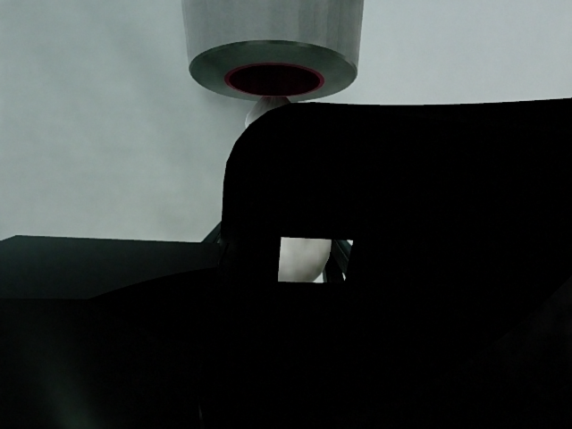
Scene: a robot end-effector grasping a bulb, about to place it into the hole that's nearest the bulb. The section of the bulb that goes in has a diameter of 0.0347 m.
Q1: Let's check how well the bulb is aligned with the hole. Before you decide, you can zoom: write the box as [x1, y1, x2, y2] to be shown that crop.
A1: [180, 10, 360, 190]
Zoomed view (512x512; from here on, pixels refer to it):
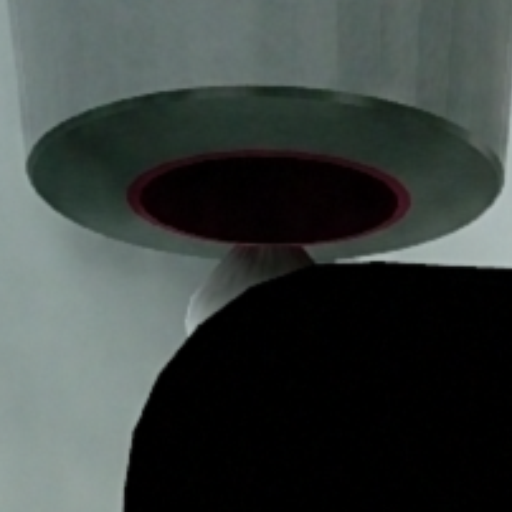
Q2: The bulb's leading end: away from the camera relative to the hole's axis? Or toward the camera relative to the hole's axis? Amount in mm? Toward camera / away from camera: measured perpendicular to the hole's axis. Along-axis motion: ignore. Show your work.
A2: Leading end at (268, 245), hole at (270, 209)
Gap along the axis ≈ 3.6 mm
Pushed straight in, it lands at (268, 218)
Its miss has a component of 8.5 px away from the camera
Scale that way ≈ 2.24 px/mm
Offset = 8.5 / 2.24 = 3.8 mm
Final answer: Away, 3.8 mm
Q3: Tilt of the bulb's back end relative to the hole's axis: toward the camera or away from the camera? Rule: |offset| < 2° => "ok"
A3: Away
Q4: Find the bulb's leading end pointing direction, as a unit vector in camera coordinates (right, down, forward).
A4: [0.01, -0.86, -0.51]
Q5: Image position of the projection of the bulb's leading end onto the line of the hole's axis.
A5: (270, 238)
